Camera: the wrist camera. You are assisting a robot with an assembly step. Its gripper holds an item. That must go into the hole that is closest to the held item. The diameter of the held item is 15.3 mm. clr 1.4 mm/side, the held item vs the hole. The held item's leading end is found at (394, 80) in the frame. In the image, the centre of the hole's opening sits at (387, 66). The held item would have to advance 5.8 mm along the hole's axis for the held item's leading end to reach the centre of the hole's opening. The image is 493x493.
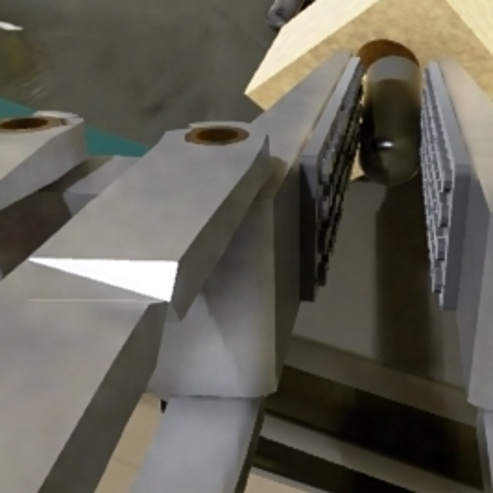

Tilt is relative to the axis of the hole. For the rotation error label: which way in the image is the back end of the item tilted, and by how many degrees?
Right, 8°
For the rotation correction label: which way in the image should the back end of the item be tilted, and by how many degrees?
Left, 8°
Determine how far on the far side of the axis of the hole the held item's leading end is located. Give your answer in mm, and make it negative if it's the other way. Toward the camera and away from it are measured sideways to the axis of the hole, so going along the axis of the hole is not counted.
-1
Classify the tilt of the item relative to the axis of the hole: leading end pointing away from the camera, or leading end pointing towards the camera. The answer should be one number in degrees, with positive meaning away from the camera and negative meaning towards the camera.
7
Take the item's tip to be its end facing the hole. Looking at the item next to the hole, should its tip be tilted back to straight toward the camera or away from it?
Its tip should be tilted back toward the camera.
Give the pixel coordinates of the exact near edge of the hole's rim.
(395, 41)
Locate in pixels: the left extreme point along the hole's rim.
(355, 56)
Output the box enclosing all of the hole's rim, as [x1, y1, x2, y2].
[355, 39, 420, 92]
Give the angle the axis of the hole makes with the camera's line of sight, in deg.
40
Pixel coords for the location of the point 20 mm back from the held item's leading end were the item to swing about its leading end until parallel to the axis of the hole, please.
(378, 133)
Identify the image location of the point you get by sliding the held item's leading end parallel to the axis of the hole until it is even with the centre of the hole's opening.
(398, 67)
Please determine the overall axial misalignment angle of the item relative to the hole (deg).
10
